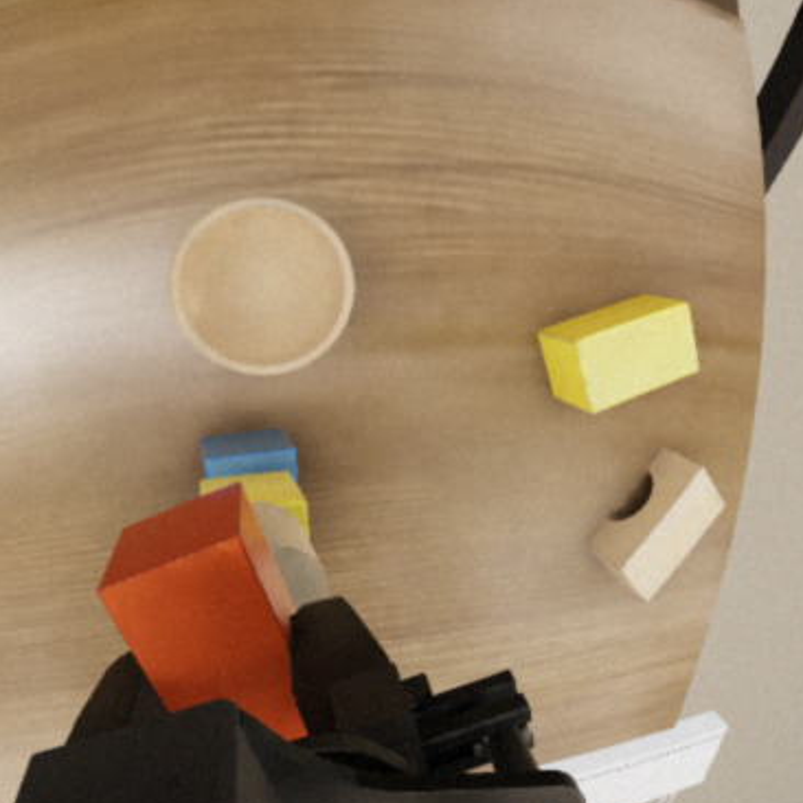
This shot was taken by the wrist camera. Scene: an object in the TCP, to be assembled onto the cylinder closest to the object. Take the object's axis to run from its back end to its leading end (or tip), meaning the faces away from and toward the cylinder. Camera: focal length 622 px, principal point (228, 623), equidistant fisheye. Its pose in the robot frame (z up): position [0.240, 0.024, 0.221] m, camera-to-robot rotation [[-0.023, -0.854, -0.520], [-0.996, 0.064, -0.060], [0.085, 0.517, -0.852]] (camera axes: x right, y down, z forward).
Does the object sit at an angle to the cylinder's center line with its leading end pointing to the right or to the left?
right
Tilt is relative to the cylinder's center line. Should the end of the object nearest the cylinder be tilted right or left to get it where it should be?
left
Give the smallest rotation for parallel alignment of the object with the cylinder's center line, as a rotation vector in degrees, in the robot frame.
[6, 0, 0]
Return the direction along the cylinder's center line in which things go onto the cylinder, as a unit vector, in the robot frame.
[0.00, 0.00, -1.00]
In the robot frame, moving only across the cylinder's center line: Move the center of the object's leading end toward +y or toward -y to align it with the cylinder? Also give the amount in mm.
9.7 mm -y
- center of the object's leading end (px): (232, 613)
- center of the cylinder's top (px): (270, 599)
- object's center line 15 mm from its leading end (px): (232, 648)
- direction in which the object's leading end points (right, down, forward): [0.01, -0.53, 0.85]
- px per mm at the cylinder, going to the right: 4.1
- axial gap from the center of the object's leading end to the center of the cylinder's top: 3.5 mm
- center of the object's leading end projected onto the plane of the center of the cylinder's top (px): (231, 606)
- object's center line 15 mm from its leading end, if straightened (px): (238, 648)
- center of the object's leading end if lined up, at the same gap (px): (272, 606)
